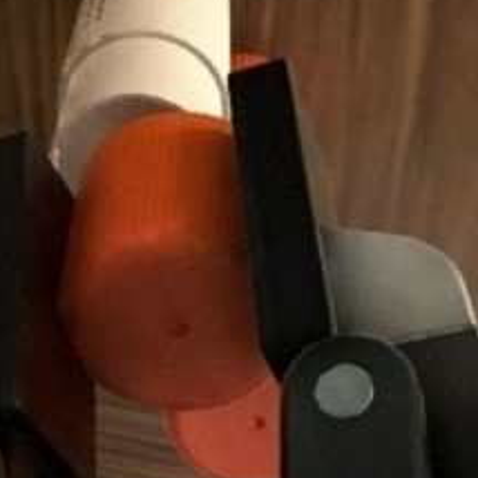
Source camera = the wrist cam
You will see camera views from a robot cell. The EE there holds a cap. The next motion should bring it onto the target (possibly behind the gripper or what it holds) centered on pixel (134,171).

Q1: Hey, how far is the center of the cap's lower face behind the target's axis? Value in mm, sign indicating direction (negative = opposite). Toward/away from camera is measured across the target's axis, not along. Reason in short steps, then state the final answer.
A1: Leading end at x=183, y=201, target at x=134, y=171
Gap along the axis ≈ 10.2 mm
Pushed straight on, it lands at x=185, y=162
Its miss has a component of 13.6 px toward the viewer
Scale that way ≈ 6.29 px/mm
Offset = 13.6 / 6.29 = 2.2 mm
Final answer: -2.2

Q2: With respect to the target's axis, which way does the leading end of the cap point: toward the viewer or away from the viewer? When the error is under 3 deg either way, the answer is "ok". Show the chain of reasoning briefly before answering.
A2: If it were straight, the cap would be seen about 32° from end-on
It's seen about 36° from end-on
Its back end leans 36 - 32 = 4° away from the viewer, so its leading end points toward the viewer
Final answer: toward
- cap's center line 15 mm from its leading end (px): x=179, y=275
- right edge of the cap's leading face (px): x=290, y=211
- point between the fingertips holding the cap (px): x=154, y=153
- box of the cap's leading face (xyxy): [77, 111, 291, 284]
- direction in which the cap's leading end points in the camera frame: [0.08, -0.52, 0.85]
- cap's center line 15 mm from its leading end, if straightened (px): x=180, y=268
